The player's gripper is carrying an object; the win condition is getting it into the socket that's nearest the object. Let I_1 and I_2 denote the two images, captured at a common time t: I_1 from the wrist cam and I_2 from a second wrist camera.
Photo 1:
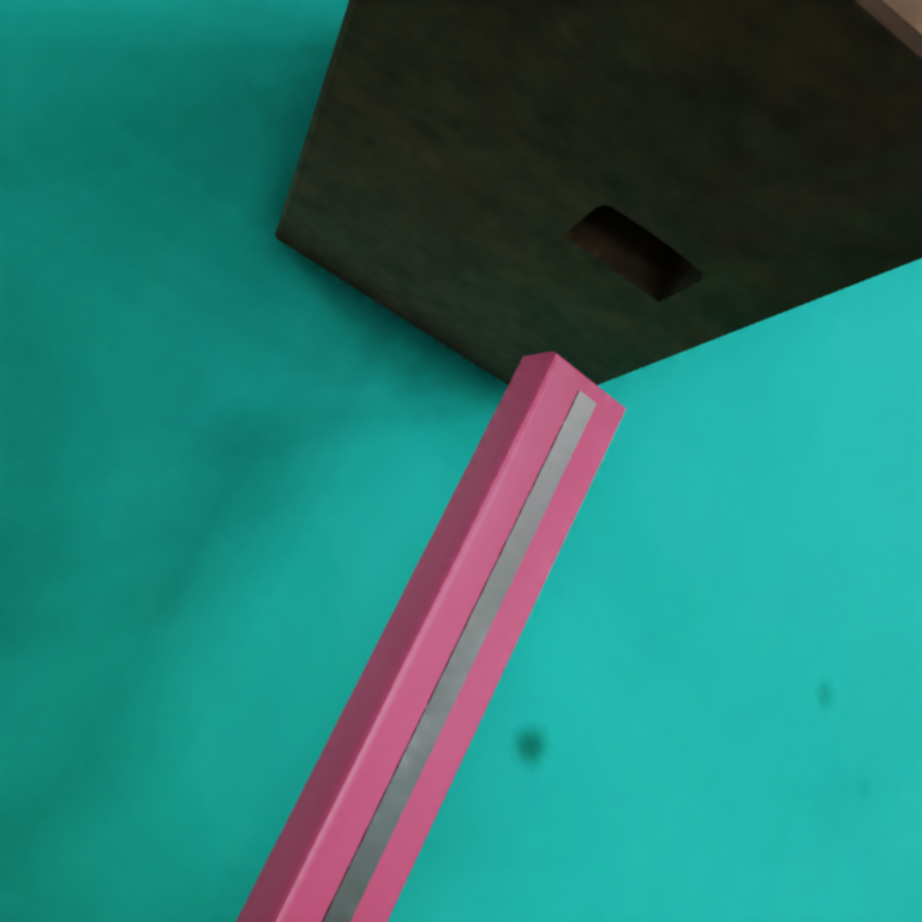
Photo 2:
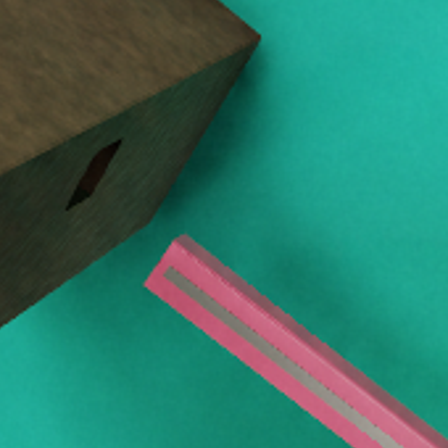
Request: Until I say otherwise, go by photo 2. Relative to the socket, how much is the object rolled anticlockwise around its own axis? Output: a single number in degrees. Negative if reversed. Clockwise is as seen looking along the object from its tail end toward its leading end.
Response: -12
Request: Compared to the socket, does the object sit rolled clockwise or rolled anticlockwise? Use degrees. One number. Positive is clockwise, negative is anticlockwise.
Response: +12
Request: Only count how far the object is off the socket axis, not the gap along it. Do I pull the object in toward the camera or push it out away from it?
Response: Push it out away from the camera, 3.6 mm.
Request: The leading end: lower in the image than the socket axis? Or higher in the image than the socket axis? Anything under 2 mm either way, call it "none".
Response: lower
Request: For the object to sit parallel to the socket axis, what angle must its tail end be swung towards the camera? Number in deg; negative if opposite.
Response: 0
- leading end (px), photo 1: (576, 381)
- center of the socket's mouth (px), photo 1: (634, 254)
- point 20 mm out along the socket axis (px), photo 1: (560, 404)
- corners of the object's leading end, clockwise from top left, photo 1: (523, 356), (558, 350), (630, 407), (593, 410)
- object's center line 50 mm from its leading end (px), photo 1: (340, 868)
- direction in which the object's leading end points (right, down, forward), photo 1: [0.44, -0.87, 0.24]
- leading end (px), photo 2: (163, 259)
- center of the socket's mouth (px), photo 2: (93, 175)
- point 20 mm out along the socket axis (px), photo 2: (183, 247)
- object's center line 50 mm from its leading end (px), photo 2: (387, 433)
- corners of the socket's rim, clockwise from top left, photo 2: (95, 153), (124, 136), (91, 195), (61, 213)
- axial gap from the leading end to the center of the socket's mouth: 19.1 mm
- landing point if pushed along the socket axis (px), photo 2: (75, 189)
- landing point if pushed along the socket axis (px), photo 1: (650, 232)
